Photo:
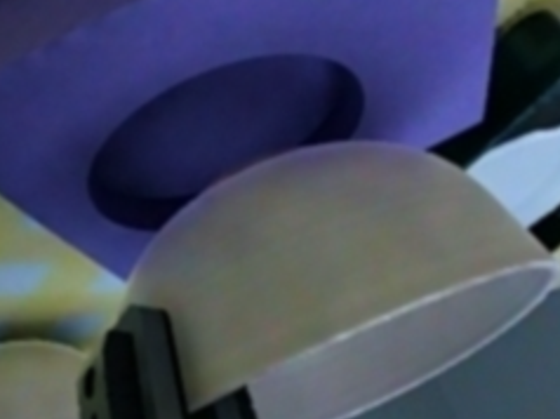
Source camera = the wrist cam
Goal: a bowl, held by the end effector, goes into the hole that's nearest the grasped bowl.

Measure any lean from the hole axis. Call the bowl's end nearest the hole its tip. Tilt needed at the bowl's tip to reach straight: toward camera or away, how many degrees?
Toward, 2°
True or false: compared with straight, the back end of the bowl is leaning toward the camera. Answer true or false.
true
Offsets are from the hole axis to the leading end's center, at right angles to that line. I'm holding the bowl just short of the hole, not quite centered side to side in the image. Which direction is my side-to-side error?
Rightward.
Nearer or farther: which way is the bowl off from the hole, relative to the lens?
Farther
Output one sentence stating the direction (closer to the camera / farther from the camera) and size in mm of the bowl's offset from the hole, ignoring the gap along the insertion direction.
The bowl is 4 mm farther from the camera.
